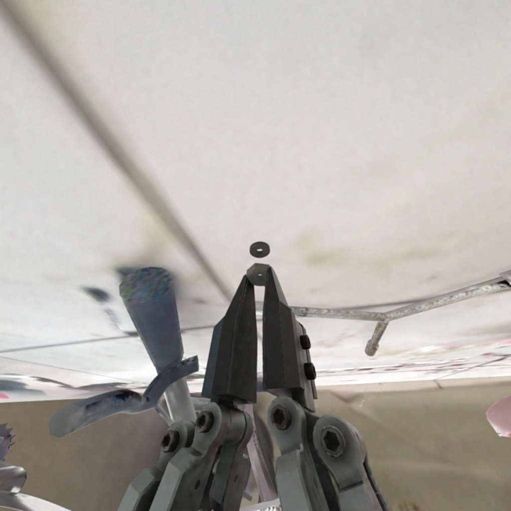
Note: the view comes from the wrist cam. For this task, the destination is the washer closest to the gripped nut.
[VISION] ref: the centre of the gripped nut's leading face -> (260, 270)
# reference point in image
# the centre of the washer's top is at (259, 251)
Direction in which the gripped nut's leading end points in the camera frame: [0.04, -0.68, 0.73]
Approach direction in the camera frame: [-0.02, -0.76, 0.65]
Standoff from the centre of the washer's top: 12 mm
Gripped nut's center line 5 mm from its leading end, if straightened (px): (260, 277)
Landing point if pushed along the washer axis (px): (259, 254)
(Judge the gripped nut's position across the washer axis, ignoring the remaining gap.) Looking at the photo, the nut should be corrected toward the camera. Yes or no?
Yes
